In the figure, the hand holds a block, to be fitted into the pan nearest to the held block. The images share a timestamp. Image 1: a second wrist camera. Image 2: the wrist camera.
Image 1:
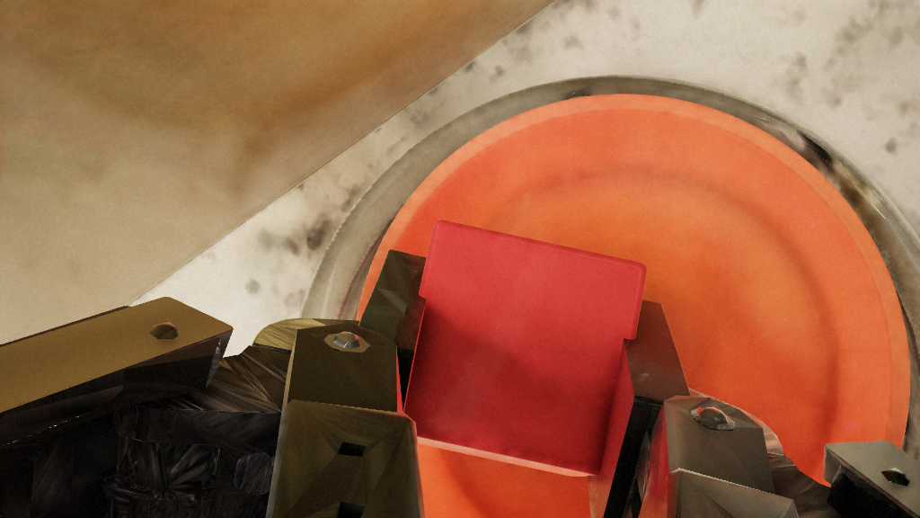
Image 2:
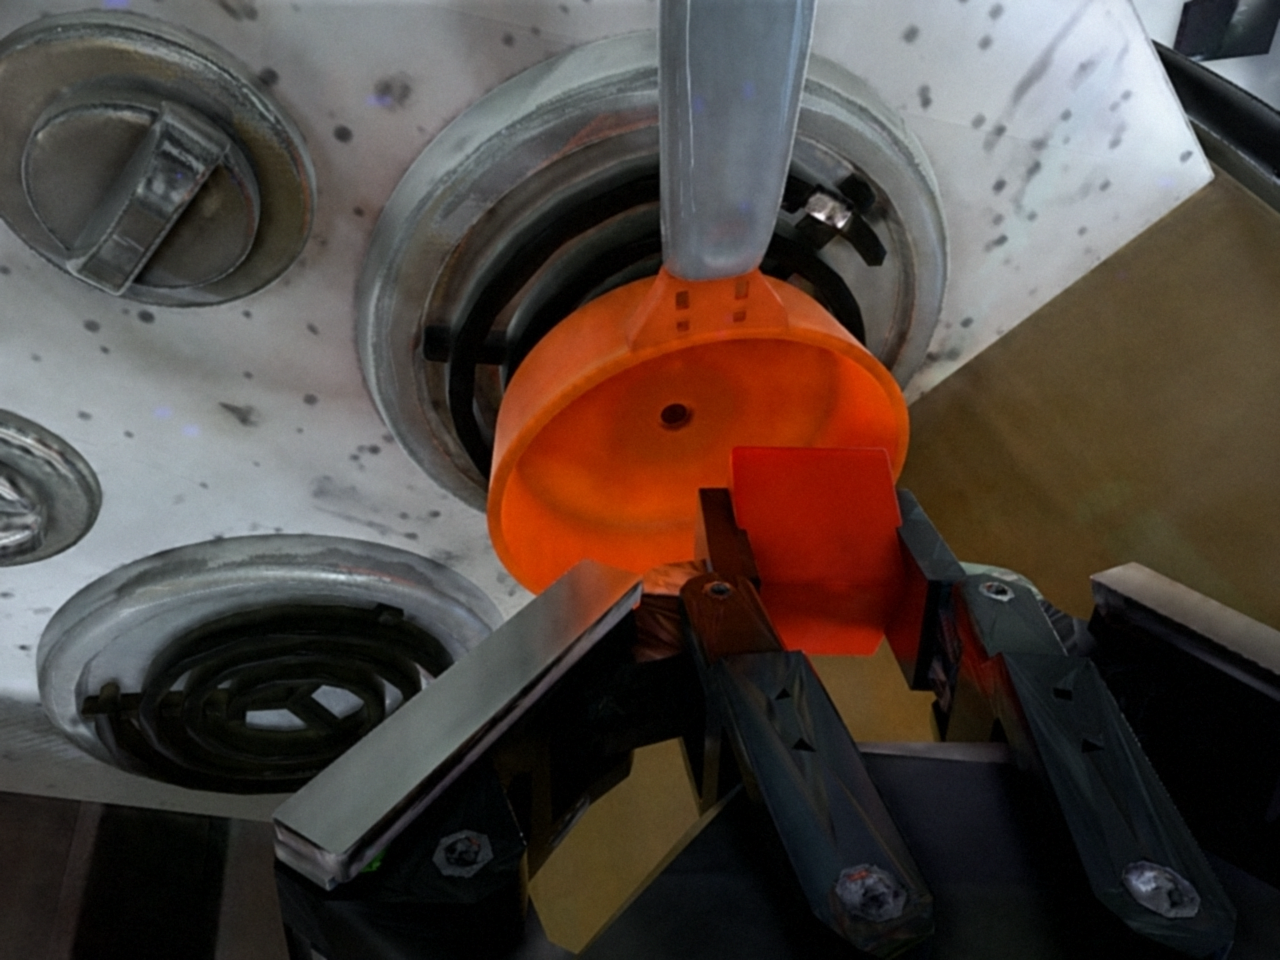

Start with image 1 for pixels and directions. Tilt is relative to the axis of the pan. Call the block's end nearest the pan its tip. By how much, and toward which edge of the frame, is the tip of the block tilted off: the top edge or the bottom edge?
3° toward the bottom edge
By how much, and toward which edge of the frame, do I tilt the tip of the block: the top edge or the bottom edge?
3° toward the top edge
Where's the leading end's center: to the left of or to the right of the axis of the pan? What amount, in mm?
Left, 18.1 mm
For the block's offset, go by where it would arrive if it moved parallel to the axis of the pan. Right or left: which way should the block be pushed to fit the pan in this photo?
It should be pushed to the right.
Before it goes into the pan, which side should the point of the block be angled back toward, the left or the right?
It should be angled back toward the right.
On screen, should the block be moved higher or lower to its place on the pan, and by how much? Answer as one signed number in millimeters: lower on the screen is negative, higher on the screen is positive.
+1.1 mm
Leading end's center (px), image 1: (501, 366)
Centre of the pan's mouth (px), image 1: (617, 360)
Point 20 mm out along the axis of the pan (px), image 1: (612, 353)
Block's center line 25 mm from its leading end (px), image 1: (518, 348)
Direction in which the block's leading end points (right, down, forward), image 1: [-0.05, 0.20, 0.98]
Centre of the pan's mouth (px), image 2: (704, 496)
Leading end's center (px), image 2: (796, 489)
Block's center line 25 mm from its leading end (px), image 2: (810, 599)
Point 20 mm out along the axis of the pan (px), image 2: (731, 573)
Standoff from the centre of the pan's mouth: 5.8 mm
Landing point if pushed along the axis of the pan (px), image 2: (787, 468)
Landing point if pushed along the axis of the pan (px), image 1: (506, 368)
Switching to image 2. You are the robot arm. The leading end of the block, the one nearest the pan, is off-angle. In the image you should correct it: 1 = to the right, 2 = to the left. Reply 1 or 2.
2
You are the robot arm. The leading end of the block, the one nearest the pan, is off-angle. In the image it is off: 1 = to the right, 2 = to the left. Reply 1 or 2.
1
